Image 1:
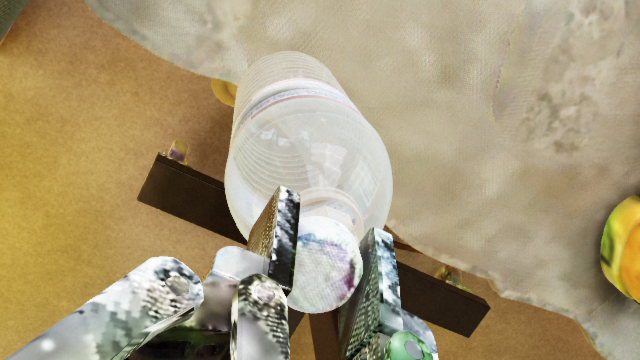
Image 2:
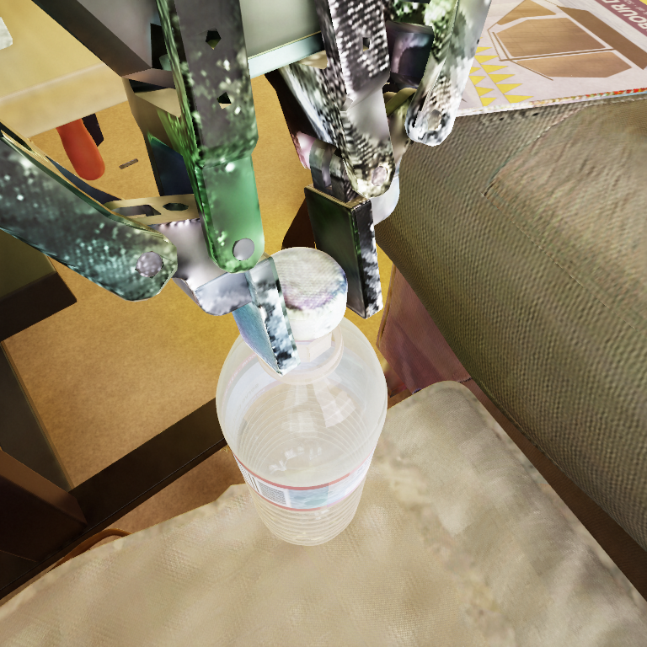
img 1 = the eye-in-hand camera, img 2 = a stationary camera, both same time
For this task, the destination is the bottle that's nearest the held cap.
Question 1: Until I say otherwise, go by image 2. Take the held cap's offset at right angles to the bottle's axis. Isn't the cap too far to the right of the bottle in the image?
Yes
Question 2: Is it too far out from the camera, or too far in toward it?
Too far out from the camera, 4.2 mm.
